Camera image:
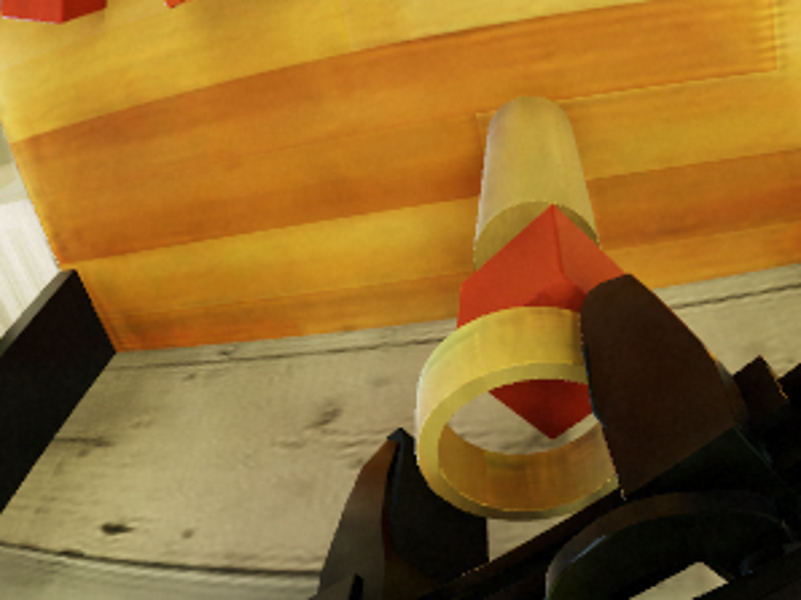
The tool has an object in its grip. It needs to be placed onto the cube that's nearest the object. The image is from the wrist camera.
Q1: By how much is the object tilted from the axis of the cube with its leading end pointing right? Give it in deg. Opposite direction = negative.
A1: -5

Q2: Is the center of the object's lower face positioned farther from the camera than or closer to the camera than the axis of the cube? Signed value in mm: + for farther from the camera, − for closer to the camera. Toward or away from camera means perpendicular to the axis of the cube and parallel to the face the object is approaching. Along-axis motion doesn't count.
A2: 2

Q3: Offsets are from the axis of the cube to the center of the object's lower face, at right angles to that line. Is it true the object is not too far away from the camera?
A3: No

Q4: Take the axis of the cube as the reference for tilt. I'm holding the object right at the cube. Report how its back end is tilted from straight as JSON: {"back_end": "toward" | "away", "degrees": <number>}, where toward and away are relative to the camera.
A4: {"back_end": "away", "degrees": 3}
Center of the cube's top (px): (557, 366)
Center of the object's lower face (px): (527, 394)
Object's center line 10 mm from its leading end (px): (532, 431)
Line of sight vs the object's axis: 43°
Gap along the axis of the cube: 6 mm
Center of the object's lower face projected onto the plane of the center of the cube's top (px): (526, 374)
